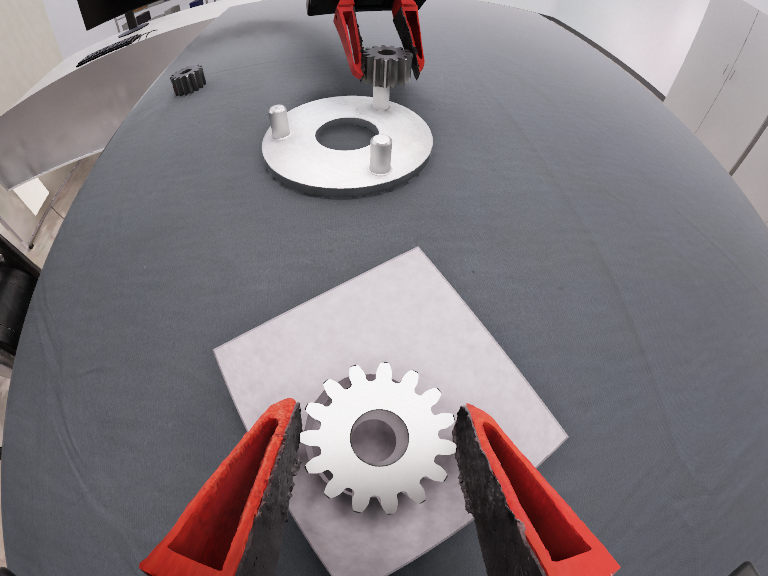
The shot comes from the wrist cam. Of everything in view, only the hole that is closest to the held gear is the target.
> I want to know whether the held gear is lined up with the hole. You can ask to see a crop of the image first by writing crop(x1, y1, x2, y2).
crop(200, 250, 480, 530)
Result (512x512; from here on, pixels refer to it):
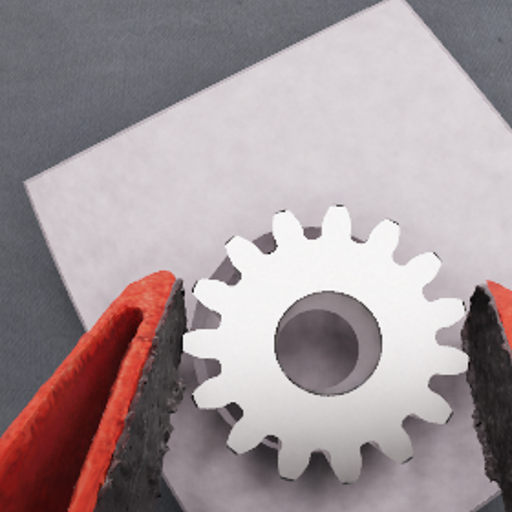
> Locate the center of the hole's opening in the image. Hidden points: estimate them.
(307,337)
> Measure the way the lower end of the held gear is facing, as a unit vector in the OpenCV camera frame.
[-0.09, 0.46, 0.88]
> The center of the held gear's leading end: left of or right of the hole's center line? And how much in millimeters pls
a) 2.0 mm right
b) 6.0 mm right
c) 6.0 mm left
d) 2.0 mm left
a
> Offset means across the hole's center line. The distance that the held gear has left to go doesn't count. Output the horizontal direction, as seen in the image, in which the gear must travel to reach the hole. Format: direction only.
left
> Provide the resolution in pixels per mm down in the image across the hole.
5.0
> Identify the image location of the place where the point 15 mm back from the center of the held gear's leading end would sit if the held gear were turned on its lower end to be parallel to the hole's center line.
(319,340)
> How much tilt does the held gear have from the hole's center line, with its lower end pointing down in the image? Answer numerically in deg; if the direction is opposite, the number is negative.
-4
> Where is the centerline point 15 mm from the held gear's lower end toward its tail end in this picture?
(323,346)
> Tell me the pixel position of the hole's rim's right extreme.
(424,336)
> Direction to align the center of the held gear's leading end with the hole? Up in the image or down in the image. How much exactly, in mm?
2.9 mm up
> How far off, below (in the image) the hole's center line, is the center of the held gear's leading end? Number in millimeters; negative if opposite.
+2.9
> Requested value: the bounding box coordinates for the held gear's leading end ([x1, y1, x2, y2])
[202, 239, 431, 460]
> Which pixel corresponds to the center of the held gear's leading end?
(317,349)
